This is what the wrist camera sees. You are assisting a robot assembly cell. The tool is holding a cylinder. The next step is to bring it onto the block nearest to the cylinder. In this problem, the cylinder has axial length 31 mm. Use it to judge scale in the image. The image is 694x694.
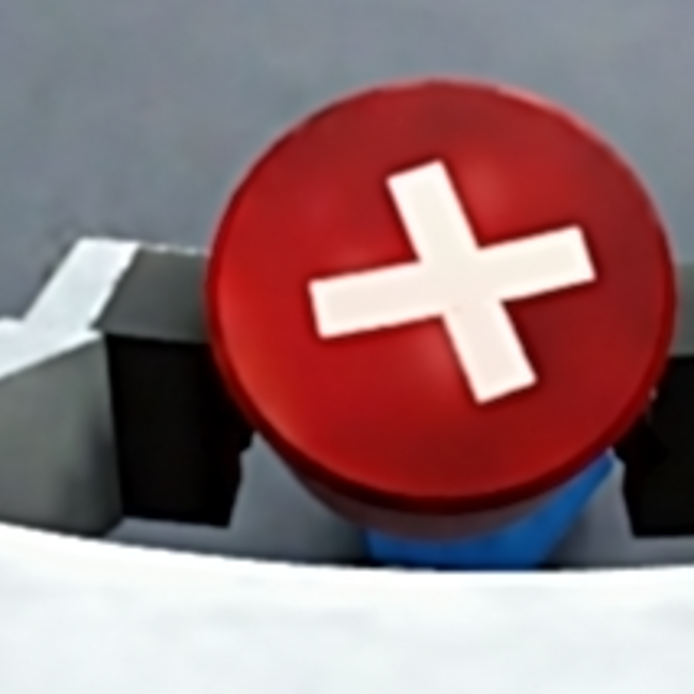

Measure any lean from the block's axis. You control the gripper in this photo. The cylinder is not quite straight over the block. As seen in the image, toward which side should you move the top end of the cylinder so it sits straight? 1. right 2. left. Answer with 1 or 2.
2
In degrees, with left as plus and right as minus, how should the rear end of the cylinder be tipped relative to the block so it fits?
+4°
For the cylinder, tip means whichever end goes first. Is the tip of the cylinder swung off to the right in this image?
No.
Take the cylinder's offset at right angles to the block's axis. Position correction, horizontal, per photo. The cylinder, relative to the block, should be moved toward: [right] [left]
Right
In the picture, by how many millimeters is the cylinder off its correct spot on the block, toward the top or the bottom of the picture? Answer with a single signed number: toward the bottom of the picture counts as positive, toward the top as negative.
-3 mm
